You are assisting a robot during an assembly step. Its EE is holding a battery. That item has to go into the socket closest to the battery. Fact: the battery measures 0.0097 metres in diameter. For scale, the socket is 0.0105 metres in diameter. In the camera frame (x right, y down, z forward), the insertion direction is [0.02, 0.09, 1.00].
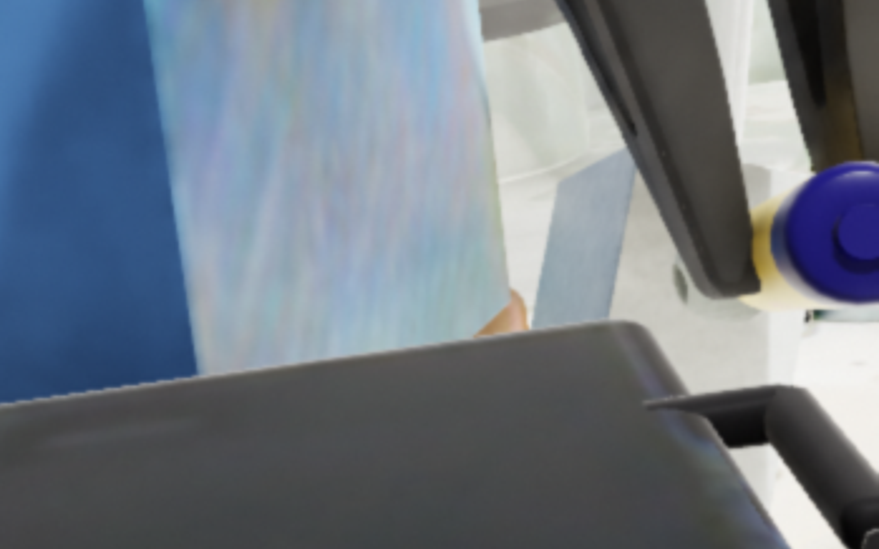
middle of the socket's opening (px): (724, 273)
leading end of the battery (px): (775, 258)
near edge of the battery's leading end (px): (719, 271)
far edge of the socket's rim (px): (774, 261)
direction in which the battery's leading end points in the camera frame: [0.28, 0.03, 0.96]
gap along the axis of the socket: 19.9 mm
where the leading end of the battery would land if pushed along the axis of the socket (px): (695, 277)
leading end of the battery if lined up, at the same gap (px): (809, 253)
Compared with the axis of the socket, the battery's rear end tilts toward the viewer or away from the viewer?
toward
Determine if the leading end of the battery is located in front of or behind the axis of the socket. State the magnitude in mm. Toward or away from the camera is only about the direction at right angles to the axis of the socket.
3.1 mm in front
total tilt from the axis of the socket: 15 deg
